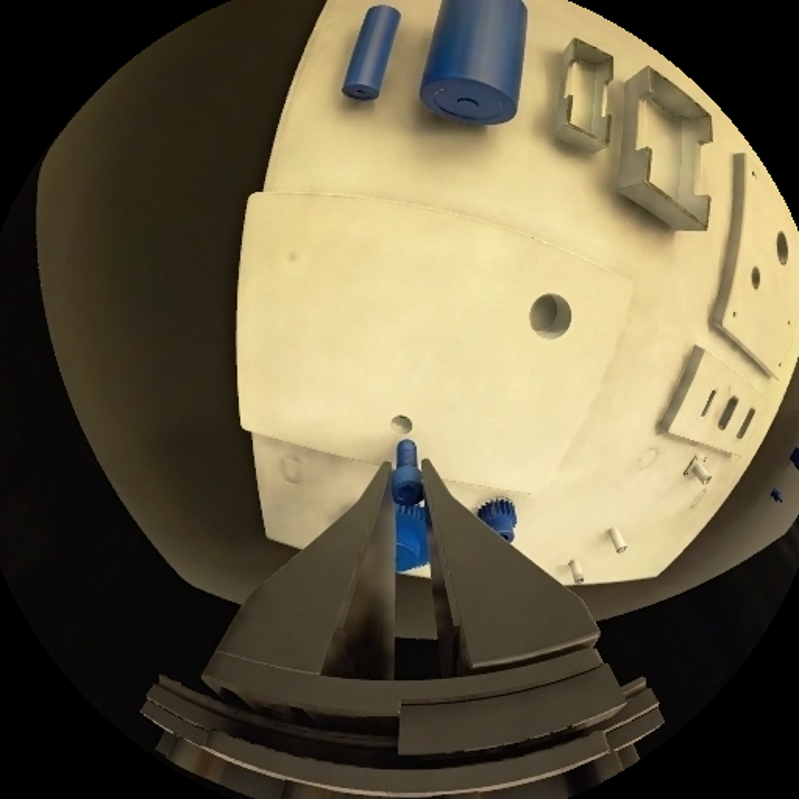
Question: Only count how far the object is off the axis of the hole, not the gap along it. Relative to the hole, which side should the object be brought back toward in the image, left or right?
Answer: Left
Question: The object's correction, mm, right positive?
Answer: -3.8 mm
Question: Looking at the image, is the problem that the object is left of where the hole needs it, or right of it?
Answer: It's right of it.
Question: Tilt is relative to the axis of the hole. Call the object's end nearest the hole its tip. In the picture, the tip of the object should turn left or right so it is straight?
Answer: right
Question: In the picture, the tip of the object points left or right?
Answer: left
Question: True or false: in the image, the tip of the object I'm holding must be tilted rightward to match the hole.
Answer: True
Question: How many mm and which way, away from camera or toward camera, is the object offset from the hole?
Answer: 8.3 mm away from the camera.
